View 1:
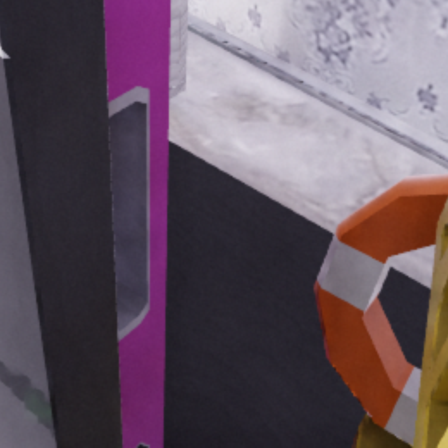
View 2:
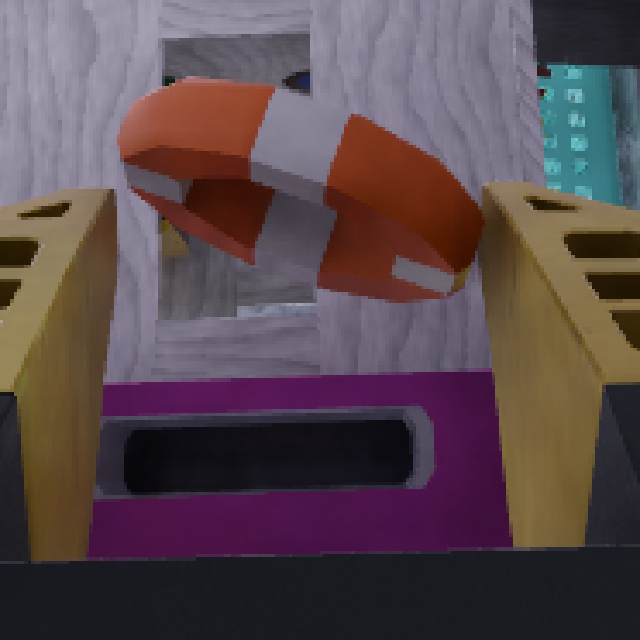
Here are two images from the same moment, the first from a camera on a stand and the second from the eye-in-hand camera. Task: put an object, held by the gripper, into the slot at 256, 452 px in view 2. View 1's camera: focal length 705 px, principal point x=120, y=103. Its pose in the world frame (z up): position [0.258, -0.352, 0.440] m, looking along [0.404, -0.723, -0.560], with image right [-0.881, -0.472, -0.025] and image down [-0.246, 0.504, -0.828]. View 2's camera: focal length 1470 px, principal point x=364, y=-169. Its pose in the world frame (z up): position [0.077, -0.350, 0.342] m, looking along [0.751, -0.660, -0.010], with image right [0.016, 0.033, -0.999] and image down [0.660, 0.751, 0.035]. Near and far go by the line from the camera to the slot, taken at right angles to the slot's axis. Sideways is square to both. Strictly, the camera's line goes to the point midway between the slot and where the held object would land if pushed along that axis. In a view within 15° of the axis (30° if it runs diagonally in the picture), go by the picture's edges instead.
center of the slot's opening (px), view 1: x=125, y=229
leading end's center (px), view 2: x=296, y=247
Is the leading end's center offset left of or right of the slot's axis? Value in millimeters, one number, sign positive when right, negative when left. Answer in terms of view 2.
6.5
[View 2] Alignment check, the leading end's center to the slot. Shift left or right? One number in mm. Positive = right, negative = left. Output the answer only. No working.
-6.5
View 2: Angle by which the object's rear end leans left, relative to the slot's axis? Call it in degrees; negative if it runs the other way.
-3
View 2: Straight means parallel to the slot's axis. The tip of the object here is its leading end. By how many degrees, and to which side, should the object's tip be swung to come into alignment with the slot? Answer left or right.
3 degrees, right
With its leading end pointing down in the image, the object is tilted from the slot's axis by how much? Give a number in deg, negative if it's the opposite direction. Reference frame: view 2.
7
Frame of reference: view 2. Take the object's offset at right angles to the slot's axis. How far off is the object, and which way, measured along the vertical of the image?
25.6 mm toward the top
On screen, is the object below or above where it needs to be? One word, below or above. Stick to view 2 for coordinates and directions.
above
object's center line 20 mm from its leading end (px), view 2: x=298, y=202
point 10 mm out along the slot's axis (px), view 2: x=250, y=450
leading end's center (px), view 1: x=330, y=251
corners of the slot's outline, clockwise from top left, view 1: x=96, y=124, x=146, y=94, x=147, y=308, x=108, y=341
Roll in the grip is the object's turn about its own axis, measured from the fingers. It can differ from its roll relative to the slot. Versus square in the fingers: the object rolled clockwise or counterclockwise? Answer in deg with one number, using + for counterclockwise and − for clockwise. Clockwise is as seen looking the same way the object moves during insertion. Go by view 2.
-20
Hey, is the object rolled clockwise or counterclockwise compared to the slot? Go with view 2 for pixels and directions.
clockwise
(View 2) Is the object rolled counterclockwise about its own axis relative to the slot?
no
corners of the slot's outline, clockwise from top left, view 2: x=96, y=421, x=415, y=409, x=418, y=483, x=93, y=496
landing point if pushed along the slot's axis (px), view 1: x=221, y=188
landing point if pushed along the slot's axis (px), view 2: x=303, y=271
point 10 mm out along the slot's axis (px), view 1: x=172, y=261
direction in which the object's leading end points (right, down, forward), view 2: [-0.05, 0.53, 0.85]
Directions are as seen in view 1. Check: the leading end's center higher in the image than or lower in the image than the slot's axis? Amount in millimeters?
14.7 mm higher
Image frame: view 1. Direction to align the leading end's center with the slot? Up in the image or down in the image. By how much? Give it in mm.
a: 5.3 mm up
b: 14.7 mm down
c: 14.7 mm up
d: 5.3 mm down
b
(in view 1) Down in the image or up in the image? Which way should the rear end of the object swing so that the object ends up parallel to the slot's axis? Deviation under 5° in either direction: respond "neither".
neither
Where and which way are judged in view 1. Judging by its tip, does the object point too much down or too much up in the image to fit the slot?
down
